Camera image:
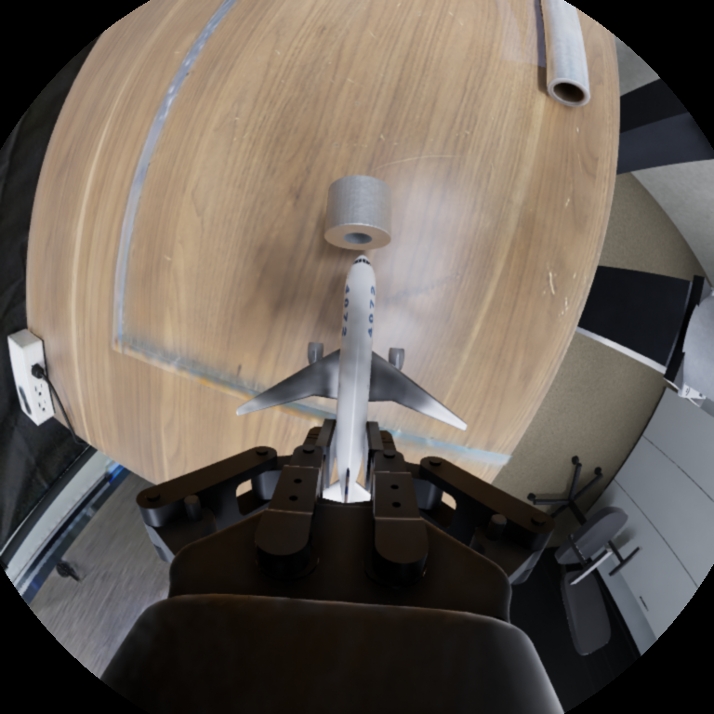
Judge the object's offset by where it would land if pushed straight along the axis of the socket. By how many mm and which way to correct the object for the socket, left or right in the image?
3.2 mm left

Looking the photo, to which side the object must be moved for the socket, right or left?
Left
